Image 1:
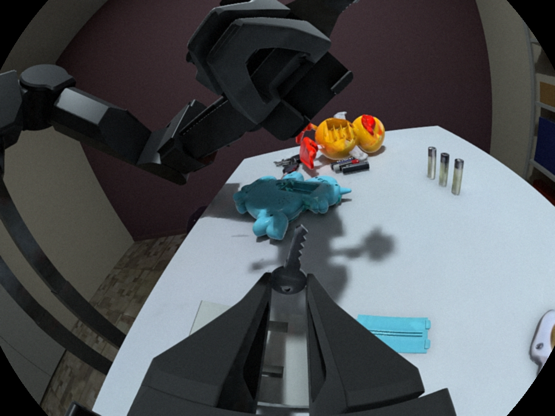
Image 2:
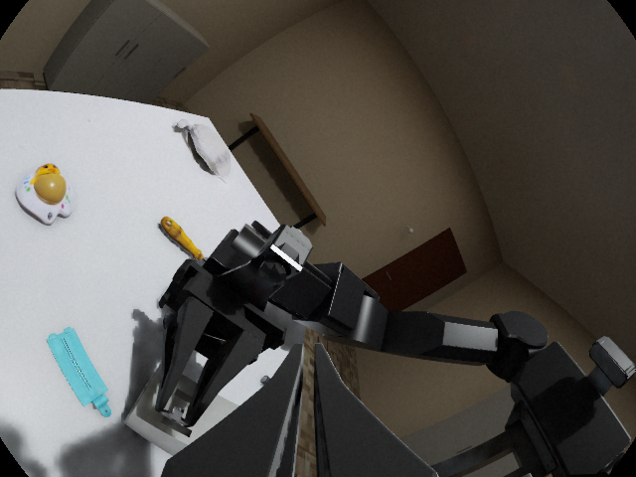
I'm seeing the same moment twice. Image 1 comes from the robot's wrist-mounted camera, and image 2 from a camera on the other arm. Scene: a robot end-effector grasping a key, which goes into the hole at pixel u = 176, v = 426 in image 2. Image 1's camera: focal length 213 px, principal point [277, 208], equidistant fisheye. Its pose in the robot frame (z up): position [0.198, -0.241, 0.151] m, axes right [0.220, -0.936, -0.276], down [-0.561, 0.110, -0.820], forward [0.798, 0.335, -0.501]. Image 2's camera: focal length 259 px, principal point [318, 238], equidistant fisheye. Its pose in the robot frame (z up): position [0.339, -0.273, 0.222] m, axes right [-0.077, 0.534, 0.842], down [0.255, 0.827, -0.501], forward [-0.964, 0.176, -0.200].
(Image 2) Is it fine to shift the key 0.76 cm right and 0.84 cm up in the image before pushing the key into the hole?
Not yet. Swing the key's rear end 5° right and 14° up in the image, pivoting on its leading end. Turn it 2° clockwise, as seen from its rear end. Then make that move, and guide it straight in.
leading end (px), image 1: [284, 293]
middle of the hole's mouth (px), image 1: [268, 325]
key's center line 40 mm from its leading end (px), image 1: [300, 229]
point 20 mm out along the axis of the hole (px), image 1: [268, 312]
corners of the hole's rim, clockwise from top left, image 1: [249, 317], [288, 322], [287, 332], [247, 327]
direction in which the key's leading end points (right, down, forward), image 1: [-0.16, 0.91, 0.37]
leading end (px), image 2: [173, 419]
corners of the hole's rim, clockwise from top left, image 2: [164, 415], [192, 430], [189, 437], [160, 422]
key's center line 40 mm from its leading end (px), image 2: [179, 410]
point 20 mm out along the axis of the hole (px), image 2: [183, 419]
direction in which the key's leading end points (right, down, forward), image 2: [-0.53, 0.69, 0.49]
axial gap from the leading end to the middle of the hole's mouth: 2.91 cm
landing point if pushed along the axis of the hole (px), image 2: [164, 430]
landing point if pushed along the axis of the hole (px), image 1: [281, 315]
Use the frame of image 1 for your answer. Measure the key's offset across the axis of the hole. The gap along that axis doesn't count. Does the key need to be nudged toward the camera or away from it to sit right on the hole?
Toward it
